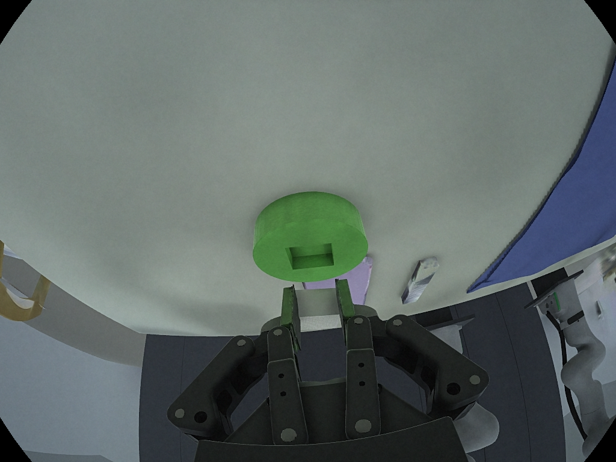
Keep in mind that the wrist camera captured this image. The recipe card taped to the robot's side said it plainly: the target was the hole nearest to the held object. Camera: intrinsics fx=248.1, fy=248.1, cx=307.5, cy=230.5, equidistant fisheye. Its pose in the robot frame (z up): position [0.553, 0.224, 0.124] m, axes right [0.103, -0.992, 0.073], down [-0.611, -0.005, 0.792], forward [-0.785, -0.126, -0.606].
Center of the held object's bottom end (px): [314, 297]
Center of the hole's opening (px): [311, 257]
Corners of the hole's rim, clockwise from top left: [285, 247], [334, 242], [333, 265], [291, 269]
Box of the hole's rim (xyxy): [285, 242, 334, 269]
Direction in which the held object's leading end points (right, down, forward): [-0.08, -0.75, 0.65]
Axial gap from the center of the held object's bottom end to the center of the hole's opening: 29.5 mm
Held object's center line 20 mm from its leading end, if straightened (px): [317, 323]
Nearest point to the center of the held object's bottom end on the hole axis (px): [314, 292]
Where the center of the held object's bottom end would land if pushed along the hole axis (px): [311, 263]
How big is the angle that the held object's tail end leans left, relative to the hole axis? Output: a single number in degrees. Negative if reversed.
-1
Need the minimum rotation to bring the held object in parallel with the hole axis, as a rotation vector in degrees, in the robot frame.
[0, -4, 0]
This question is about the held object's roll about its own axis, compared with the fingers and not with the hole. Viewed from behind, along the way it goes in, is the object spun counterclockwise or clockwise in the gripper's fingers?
clockwise
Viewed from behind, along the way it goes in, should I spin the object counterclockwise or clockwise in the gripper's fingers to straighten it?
counterclockwise
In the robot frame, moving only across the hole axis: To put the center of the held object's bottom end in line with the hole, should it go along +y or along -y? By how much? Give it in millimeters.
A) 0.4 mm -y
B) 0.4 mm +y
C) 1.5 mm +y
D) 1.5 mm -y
C
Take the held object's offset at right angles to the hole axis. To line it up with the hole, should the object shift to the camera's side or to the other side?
the camera's side
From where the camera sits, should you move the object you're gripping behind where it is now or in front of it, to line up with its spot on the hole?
In front
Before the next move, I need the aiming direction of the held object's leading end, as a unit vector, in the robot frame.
[-0.06, 0.00, -1.00]
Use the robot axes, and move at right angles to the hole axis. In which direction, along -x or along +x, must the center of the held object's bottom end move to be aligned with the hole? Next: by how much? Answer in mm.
+x, 9.1 mm
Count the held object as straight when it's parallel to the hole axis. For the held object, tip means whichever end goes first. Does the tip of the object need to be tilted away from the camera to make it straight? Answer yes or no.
no
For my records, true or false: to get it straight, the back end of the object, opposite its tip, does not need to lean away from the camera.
False
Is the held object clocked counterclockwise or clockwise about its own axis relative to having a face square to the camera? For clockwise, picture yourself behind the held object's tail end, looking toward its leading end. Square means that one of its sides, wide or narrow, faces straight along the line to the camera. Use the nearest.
Clockwise
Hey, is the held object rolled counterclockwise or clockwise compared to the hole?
Clockwise
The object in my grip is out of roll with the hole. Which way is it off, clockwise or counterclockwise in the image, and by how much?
Clockwise, by 8°.
